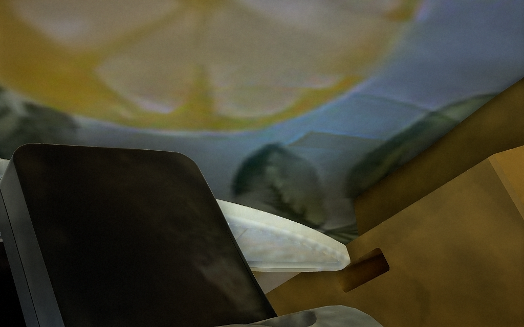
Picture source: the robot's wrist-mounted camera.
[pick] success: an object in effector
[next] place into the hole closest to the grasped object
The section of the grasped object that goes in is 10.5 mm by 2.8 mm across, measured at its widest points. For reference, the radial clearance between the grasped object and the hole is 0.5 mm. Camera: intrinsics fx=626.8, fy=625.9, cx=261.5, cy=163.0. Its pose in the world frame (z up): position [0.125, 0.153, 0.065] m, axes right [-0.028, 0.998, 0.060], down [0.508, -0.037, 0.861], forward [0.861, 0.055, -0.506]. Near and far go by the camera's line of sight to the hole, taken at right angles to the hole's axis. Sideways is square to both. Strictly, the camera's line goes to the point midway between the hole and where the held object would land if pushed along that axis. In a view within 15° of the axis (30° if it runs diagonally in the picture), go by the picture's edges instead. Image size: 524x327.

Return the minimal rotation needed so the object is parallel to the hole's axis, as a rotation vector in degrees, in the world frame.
[-18, 12, 5]
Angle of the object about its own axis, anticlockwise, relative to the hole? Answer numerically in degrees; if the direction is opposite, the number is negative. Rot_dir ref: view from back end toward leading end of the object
+10
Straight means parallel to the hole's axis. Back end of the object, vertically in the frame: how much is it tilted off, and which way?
22°, up
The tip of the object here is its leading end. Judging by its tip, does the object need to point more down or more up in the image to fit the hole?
up
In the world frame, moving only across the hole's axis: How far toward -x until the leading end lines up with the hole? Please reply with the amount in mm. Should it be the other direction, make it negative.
-1
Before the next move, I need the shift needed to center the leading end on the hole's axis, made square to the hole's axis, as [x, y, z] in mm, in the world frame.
[1.3, 0.5, 2.3]
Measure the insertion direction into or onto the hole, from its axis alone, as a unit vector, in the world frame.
[0.43, 0.80, -0.41]
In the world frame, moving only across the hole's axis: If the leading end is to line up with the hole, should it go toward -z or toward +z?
+z
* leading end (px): [345, 258]
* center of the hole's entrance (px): [361, 271]
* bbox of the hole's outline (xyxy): [334, 246, 391, 293]
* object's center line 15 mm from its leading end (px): [265, 244]
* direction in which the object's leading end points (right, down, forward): [0.81, 0.21, 0.55]
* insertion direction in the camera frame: [0.76, -0.17, 0.62]
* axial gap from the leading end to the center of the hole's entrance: 3 mm
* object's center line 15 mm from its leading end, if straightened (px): [271, 287]
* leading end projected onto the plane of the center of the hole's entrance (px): [357, 254]
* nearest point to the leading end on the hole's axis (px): [348, 276]
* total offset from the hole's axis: 3 mm
